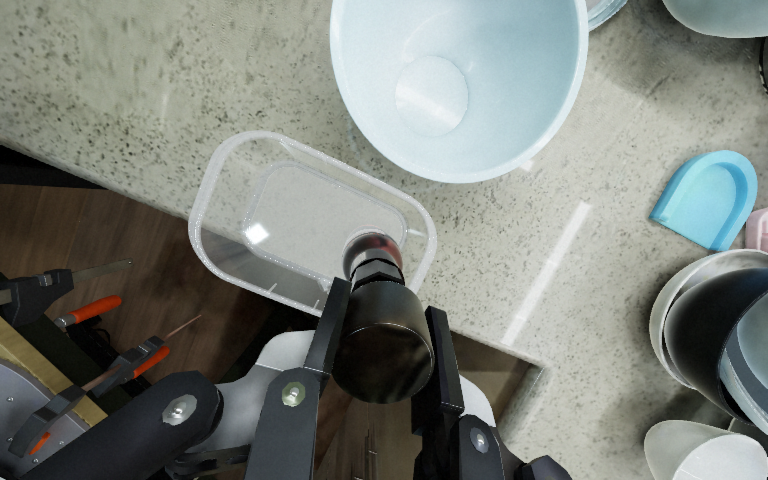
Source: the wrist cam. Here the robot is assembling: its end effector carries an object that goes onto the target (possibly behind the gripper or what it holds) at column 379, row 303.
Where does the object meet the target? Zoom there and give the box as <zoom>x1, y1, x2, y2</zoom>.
<zoom>300, 210, 470, 380</zoom>
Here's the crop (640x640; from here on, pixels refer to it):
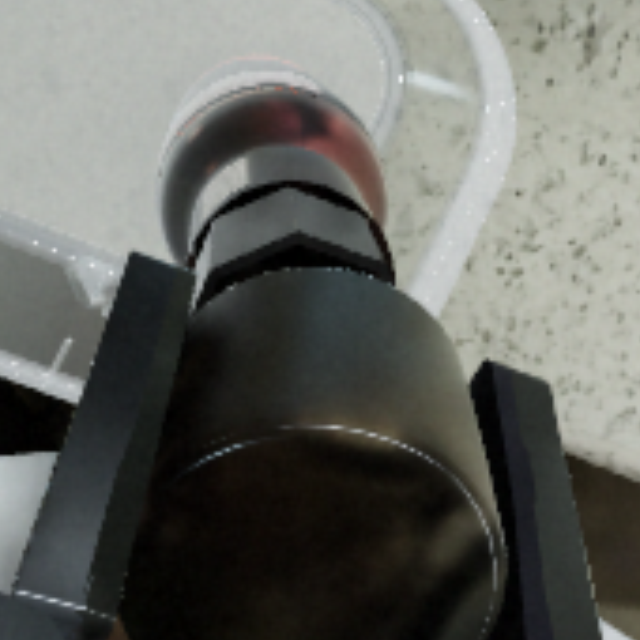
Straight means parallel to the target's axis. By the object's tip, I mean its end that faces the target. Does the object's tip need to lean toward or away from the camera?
It needs to lean away from the camera.
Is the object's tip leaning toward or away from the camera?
It's leaning toward the camera.
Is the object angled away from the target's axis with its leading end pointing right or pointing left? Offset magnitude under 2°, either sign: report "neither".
right
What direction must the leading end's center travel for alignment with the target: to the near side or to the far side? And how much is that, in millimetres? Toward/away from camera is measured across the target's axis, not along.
near side, 3.1 mm
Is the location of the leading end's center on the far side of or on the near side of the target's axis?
far side
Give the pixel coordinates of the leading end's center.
x=311, y=402
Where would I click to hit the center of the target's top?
x=300, y=350
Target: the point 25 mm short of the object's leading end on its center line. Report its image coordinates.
x=310, y=590
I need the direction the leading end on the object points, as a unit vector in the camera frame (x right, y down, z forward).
[0.00, -0.33, 0.95]
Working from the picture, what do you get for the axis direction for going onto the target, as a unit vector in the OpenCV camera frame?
[-0.08, -0.15, 0.99]
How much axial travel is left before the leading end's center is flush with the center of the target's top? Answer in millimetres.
6.8 mm
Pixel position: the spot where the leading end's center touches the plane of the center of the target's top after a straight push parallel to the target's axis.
x=307, y=375
